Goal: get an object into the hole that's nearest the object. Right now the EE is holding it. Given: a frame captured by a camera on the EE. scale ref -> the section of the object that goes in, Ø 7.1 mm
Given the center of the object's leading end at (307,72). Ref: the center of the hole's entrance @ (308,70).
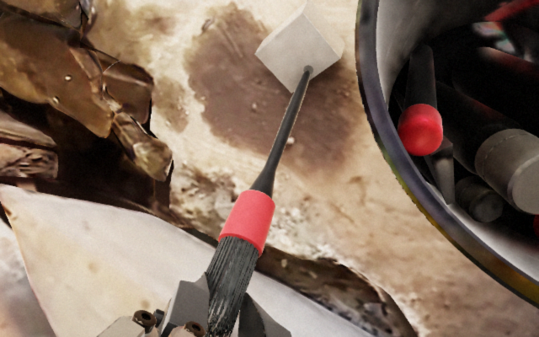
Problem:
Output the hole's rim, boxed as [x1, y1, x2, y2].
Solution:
[303, 65, 313, 74]

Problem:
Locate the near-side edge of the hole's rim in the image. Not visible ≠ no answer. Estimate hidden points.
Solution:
(310,65)

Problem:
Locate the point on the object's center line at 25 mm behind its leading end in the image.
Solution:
(299,92)

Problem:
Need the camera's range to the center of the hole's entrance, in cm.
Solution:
27.2 cm

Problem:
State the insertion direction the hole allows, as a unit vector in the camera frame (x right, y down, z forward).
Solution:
[0.26, -0.68, 0.69]

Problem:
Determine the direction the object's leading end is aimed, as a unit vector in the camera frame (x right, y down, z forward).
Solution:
[0.28, -0.72, 0.63]

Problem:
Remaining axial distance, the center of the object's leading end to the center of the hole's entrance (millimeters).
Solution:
0 mm

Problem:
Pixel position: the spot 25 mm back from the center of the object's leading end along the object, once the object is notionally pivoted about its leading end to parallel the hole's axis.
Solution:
(300,90)

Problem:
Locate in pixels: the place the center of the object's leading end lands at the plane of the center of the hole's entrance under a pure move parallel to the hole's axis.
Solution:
(307,72)

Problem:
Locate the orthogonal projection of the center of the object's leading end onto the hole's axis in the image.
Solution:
(308,70)

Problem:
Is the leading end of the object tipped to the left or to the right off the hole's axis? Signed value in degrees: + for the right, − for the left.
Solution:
0

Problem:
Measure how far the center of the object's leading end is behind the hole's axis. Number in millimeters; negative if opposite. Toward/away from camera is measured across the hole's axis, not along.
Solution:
2

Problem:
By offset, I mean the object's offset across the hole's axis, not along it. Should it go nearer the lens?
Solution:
Yes

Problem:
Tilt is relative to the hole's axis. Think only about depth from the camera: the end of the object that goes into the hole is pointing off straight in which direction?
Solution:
Toward the camera

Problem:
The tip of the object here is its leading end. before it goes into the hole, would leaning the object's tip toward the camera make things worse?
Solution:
yes
